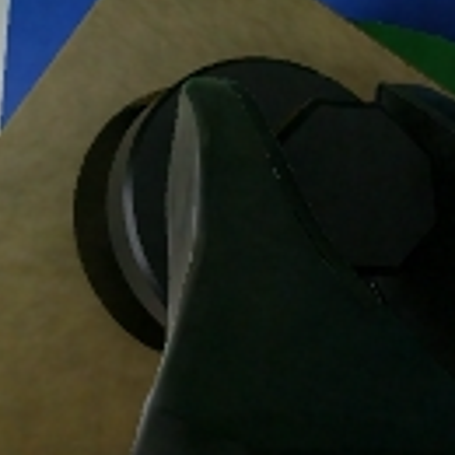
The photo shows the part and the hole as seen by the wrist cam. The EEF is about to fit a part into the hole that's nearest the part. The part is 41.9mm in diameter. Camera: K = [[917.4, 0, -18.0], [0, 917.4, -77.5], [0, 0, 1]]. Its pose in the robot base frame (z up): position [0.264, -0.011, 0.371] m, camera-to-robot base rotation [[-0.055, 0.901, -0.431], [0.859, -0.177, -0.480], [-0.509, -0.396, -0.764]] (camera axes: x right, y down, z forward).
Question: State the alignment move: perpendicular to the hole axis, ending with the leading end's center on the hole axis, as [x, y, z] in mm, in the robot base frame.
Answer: [1.1, -3.4, 2.2]
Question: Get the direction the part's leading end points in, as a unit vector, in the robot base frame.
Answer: [-0.07, -0.55, -0.83]
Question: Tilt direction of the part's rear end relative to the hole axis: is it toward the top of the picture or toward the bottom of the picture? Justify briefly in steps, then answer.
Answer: Leading end at (239, 212)
30 mm back along its center line: (313, 194)
If it were straight, that would be at (318, 201)
The difference has a component of 7.9 px toward the top of the picture
At about 8.52 px/mm, that's 7.9 / 8.52 = 0.9 mm
Its rear end leans asin(0.9 / 30) = 2° that way, so its leading end points toward the bottom of the picture
So: up
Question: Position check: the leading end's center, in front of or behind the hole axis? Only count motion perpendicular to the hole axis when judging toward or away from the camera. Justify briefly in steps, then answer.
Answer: Leading end at (239, 212), hole at (206, 218)
Gap along the axis ≈ 4.2 mm
Pushed straight in, it lands at (231, 213)
Its miss has a component of 25.8 px away from the viewer
Scale that way ≈ 6.11 px/mm
Offset = 25.8 / 6.11 = 4.2 mm
So: behind
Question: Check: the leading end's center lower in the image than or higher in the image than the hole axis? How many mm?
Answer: higher, 0.4 mm
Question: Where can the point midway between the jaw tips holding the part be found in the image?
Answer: (301, 126)
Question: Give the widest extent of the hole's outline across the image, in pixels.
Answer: 287 px
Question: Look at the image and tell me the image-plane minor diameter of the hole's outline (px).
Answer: 258 px
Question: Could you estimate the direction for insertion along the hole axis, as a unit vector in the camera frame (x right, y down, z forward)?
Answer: [-0.06, 0.34, 0.94]
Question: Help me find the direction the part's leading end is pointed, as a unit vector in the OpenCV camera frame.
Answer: [-0.04, 0.37, 0.93]
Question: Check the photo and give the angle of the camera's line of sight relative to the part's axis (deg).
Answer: 18 degrees
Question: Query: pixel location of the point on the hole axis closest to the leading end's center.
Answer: (214, 217)
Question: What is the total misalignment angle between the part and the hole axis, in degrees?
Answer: 2 degrees
